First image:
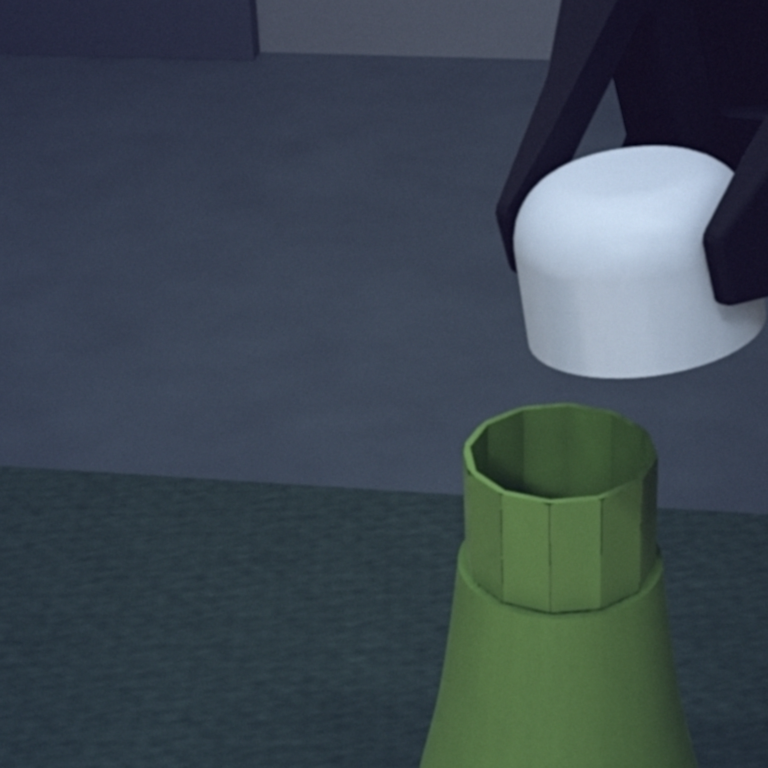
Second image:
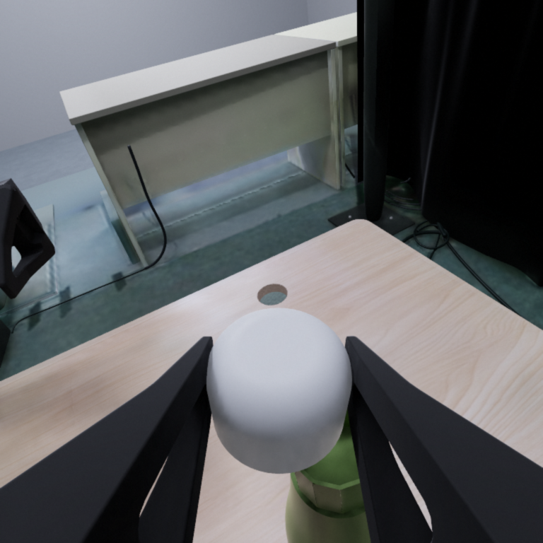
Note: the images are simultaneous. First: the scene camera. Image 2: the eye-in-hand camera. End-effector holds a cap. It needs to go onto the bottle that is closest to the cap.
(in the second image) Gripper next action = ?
Swing the cap's top 9 deg to the left, pivoting on its leading end. Shift the cap 17.4 mm to the right and 1.4 mm away from the viewer. Then push it straight on.
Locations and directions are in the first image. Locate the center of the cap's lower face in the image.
(646, 327)
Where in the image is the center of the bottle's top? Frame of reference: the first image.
(559, 451)
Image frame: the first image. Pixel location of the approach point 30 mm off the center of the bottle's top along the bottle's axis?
(559, 313)
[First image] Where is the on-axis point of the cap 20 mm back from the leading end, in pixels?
(632, 225)
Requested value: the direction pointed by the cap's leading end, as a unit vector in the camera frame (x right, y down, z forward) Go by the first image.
[0.17, 0.90, 0.40]
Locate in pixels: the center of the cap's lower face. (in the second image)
(278, 405)
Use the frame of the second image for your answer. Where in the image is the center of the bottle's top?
(333, 436)
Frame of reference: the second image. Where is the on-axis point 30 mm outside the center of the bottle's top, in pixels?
(329, 393)
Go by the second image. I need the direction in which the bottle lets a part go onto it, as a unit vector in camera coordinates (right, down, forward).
[0.15, 0.76, 0.64]
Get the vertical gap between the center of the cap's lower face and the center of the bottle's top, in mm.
30.9 mm
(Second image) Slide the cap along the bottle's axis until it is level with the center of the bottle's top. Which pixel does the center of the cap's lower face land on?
(289, 447)
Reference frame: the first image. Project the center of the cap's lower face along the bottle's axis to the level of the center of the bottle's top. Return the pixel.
(643, 471)
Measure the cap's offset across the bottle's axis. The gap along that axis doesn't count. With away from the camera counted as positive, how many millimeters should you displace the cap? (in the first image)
7.0 mm
